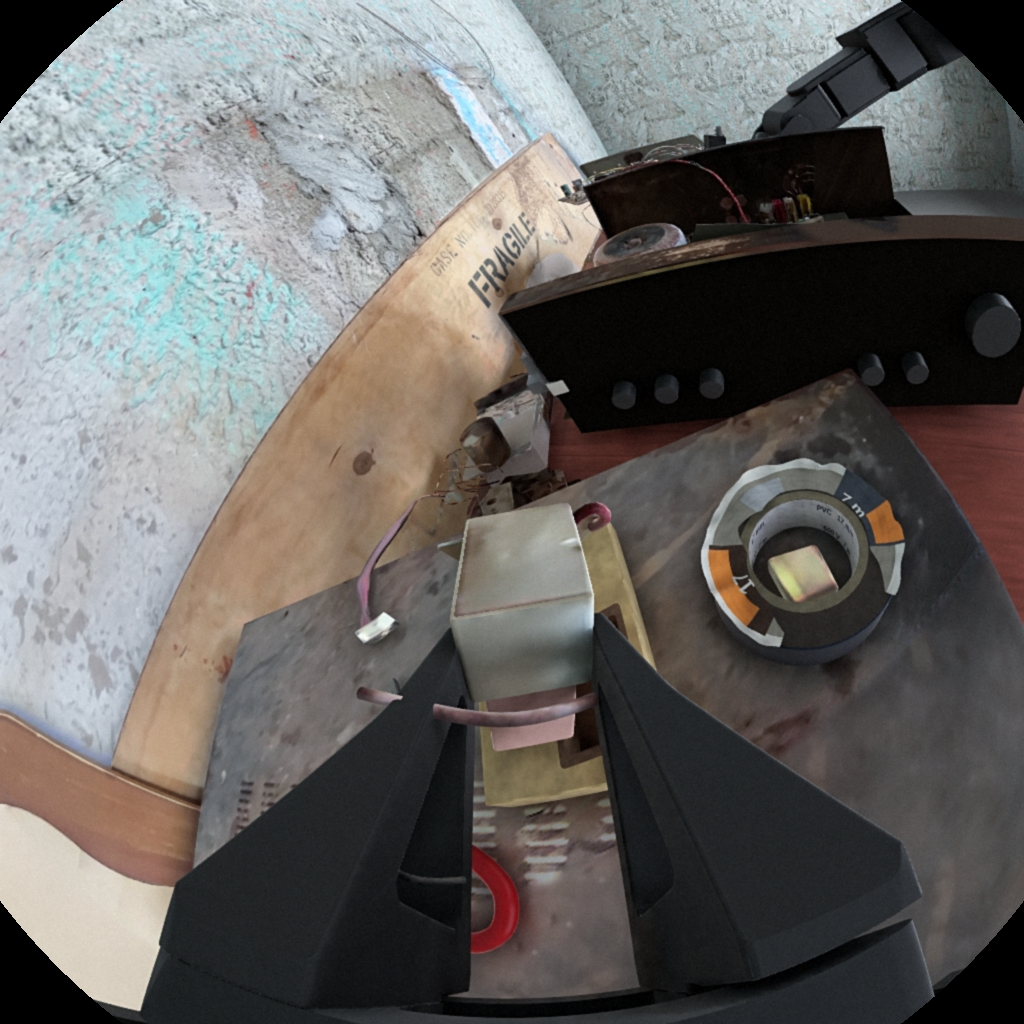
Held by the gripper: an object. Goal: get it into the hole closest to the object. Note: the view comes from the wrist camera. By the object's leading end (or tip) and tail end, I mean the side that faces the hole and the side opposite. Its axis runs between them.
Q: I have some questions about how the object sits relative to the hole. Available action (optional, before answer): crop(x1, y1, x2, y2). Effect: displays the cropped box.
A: crop(260, 500, 650, 890)
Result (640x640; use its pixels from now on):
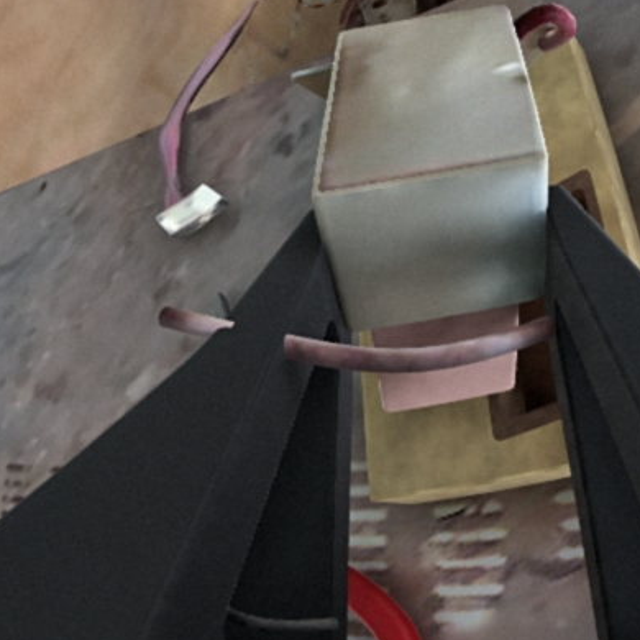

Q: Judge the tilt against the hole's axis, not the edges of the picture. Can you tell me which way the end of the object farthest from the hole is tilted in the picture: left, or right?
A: Right

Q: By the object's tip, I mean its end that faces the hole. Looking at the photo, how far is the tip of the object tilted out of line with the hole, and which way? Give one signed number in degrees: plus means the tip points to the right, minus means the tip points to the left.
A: -21°

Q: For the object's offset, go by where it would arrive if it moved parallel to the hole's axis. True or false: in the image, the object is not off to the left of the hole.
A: False

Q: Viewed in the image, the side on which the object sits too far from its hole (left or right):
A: Left

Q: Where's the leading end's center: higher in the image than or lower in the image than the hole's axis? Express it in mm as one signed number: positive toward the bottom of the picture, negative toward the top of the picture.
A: 3.0

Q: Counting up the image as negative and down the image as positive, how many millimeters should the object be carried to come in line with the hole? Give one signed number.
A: -3.0 mm

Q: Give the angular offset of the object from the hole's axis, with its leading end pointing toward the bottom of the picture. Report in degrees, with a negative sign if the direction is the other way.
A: 21

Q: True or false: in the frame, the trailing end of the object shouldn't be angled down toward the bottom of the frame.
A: False

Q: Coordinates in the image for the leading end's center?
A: (446, 318)

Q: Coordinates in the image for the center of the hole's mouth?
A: (545, 301)

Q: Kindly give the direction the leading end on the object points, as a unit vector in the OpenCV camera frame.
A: [0.12, 0.88, 0.47]

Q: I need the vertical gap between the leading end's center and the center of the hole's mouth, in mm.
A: 9.8 mm

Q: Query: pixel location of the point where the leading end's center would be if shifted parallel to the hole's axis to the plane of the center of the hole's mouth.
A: (470, 331)

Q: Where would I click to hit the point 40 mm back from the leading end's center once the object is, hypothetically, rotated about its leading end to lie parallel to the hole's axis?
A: (306, 242)

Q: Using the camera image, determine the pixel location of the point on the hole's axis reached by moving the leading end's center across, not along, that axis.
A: (524, 287)
